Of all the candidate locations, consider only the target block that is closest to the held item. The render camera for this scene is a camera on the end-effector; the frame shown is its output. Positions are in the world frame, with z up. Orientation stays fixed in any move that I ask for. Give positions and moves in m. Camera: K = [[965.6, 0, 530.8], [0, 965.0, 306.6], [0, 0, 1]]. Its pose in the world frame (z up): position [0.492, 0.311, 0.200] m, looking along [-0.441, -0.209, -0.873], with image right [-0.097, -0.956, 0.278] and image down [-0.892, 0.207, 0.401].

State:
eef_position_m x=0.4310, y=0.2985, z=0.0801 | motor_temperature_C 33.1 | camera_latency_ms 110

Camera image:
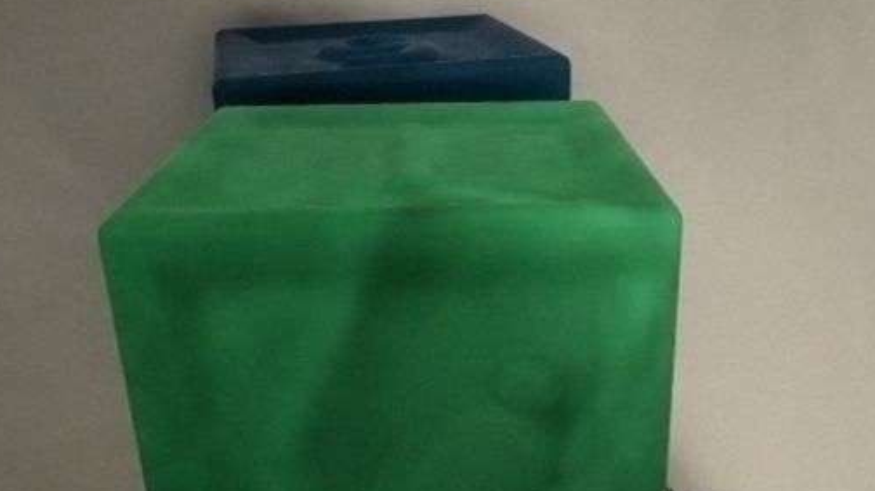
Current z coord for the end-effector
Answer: 0.0801
